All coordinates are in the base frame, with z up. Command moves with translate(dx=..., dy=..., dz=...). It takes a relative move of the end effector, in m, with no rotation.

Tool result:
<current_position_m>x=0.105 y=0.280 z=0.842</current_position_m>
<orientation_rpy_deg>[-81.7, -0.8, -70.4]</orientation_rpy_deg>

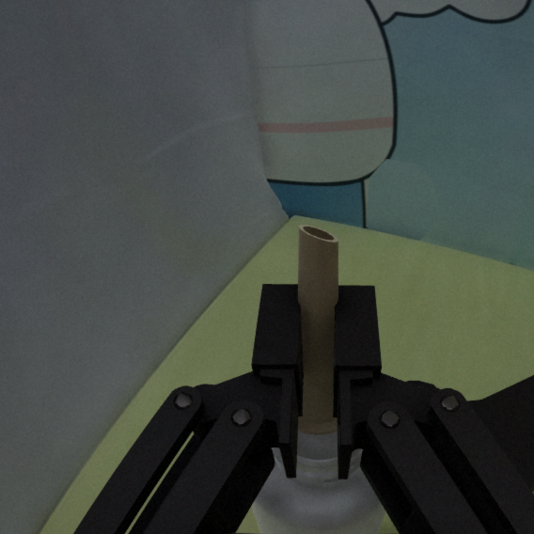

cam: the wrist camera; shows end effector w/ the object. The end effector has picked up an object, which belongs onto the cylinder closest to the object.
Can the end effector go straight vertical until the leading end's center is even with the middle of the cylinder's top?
translate(dx=0.000, dy=0.000, dz=-0.001)
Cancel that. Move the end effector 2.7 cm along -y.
translate(dx=0.000, dy=-0.027, dz=0.000)
